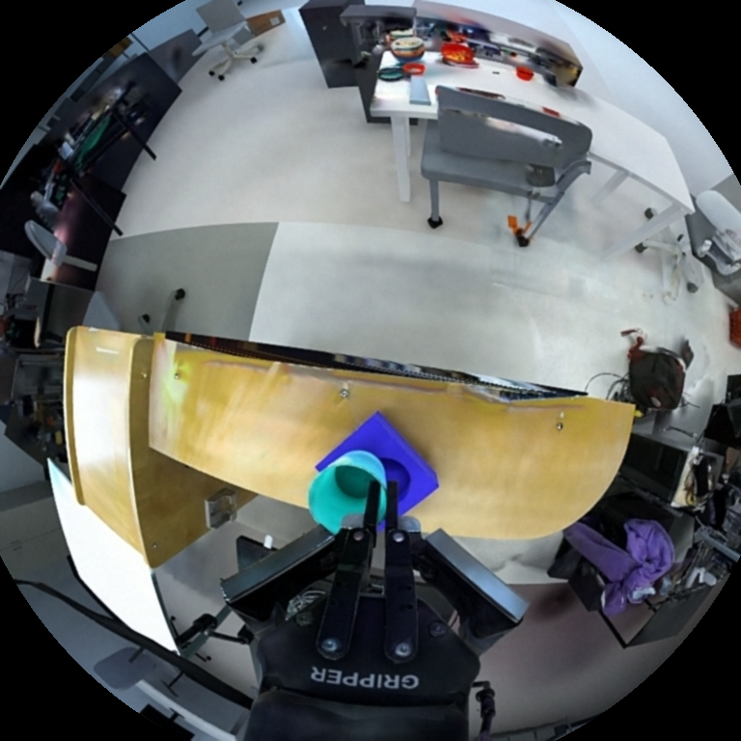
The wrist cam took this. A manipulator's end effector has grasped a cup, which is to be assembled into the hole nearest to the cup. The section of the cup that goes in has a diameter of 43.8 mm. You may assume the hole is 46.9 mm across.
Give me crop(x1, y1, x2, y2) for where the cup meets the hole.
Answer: crop(290, 370, 450, 530)
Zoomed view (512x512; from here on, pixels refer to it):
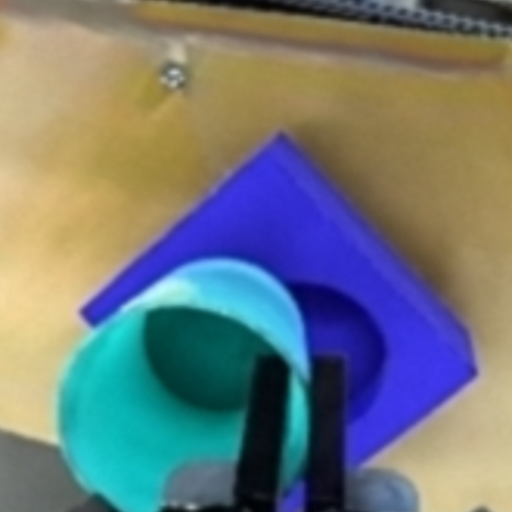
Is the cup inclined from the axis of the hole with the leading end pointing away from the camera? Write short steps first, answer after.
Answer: Leading end at [221, 337]
50 mm back along its center line: [187, 395]
If it were straight, that would be at [176, 419]
The difference has a component of 25.7 px towards the camera
At about 4.25 px/mm, that's 25.7 / 4.25 = 6.0 mm
Its back end leans asin(6.0 / 50) = 7° that way, so its leading end points away from the camera
So: Yes
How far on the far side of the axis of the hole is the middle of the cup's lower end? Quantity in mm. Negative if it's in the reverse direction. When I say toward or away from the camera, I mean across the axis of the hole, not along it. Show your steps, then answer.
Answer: Leading end at [221, 337], hole at [300, 362]
Gap along the axis ≈ 15.9 mm
Pushed straight in, it lands at [232, 317]
Its miss has a component of 18.4 px towards the camera
Scale that way ≈ 3.37 px/mm
Offset = 18.4 / 3.37 = 5.5 mm
So: -5.5
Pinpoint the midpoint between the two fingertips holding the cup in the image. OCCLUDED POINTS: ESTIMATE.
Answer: [300, 381]
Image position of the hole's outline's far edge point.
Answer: [271, 432]
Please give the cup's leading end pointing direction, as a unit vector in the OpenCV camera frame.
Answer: [0.10, 0.12, 0.99]
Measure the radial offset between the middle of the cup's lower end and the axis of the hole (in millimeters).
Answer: 22.3
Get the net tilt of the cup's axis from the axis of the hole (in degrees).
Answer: 7
